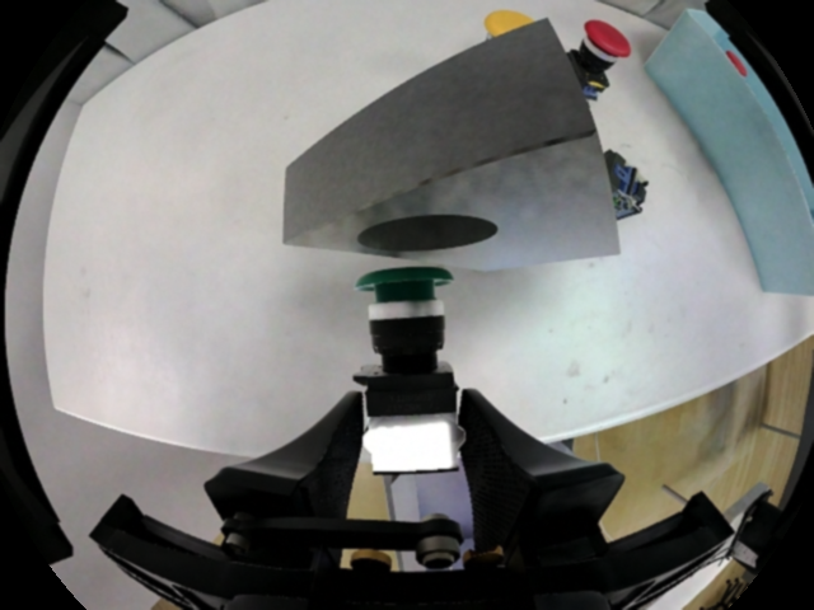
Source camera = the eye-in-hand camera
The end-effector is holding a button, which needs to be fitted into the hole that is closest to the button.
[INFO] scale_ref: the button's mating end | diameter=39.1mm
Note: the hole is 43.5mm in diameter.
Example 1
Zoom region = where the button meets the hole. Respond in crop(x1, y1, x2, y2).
crop(270, 140, 640, 510)
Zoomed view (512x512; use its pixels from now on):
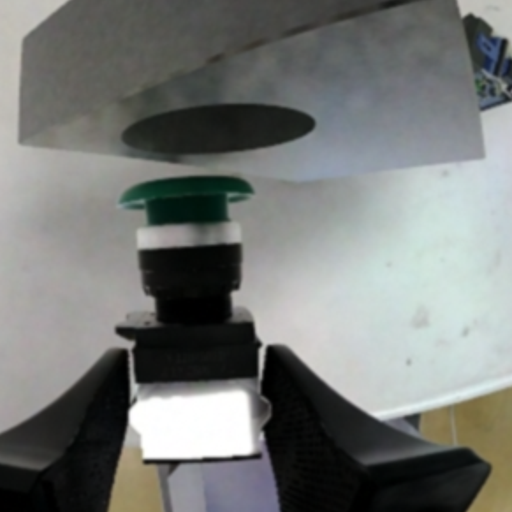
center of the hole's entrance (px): (218, 134)
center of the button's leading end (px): (186, 182)
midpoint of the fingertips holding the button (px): (199, 369)
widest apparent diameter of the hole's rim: 195 px
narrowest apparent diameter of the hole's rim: 49 px
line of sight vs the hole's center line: 76 deg
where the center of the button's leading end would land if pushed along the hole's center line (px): (184, 158)
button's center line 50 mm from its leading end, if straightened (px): (197, 357)

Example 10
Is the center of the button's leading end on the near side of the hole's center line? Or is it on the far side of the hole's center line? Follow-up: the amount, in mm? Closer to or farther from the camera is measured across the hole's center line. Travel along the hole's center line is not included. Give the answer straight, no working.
far side, 25 mm

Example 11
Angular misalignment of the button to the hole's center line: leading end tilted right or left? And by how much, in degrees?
0 deg

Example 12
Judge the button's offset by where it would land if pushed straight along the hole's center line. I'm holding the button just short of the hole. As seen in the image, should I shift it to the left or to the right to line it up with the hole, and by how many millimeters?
To the right, 9 mm

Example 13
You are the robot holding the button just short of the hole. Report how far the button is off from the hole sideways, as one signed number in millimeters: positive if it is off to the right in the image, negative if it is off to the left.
-9 mm
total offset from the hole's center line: 27 mm
